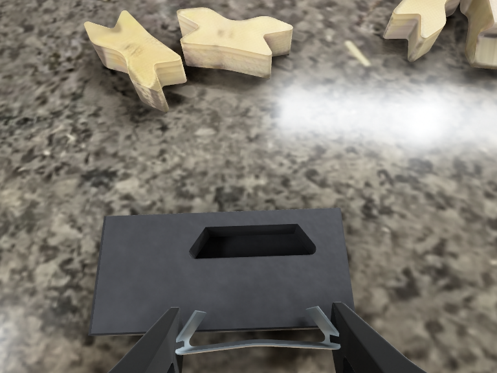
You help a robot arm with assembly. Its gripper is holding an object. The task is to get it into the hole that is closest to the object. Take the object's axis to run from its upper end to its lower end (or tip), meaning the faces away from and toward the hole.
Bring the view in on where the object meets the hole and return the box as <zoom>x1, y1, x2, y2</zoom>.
<zoom>120, 103, 390, 373</zoom>
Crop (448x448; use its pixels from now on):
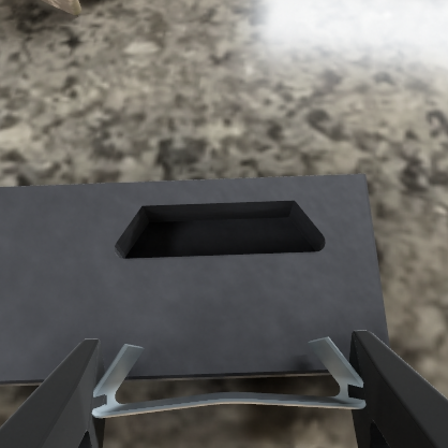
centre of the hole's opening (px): [219, 228]
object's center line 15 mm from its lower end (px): [227, 375]
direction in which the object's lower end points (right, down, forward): [0.01, 0.35, 0.94]
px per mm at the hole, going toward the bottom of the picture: 4.3
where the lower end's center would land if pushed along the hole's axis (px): [226, 374]

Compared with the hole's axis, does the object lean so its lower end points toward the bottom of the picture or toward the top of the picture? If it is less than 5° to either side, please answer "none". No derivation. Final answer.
none

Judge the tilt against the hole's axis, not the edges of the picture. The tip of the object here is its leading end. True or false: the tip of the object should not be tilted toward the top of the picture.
True

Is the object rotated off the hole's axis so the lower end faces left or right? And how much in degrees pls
0.3° left

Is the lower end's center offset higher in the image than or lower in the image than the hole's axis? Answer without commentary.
lower

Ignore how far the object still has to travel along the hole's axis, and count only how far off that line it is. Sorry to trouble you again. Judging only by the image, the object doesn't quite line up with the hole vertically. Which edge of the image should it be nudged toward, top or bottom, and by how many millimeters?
Top, 30.6 mm
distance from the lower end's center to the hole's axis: 30.6 mm
